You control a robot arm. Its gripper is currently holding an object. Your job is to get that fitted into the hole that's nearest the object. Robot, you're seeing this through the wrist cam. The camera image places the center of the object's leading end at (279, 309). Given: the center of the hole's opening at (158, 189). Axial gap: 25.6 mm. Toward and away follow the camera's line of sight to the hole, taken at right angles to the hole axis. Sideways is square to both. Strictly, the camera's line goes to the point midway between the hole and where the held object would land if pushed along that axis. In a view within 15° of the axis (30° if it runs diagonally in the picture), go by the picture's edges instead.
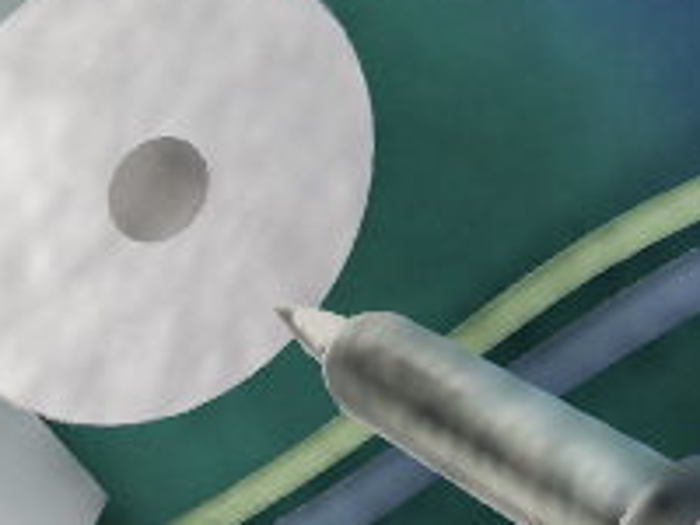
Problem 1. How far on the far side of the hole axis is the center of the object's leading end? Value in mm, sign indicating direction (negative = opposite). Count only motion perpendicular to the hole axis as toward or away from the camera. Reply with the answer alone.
-0.3
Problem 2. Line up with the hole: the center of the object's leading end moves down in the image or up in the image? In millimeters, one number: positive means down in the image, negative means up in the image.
-2.0
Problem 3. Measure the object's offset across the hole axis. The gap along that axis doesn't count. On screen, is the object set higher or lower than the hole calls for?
lower
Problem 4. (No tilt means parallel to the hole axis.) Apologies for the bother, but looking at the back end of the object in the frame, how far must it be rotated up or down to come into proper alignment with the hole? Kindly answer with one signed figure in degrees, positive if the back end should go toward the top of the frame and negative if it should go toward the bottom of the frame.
-3°
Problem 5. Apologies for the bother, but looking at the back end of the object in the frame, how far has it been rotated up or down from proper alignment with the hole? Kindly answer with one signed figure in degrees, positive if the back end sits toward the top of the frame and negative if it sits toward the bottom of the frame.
+3°
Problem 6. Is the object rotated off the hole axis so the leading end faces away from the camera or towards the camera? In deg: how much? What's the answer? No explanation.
7° away
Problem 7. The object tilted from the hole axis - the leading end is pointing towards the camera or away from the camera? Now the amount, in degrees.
7° away
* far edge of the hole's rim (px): (196, 218)
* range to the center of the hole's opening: 23.4 cm
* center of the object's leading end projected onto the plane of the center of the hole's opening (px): (143, 206)
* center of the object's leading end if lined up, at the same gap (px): (296, 291)
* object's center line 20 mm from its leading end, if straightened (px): (406, 404)
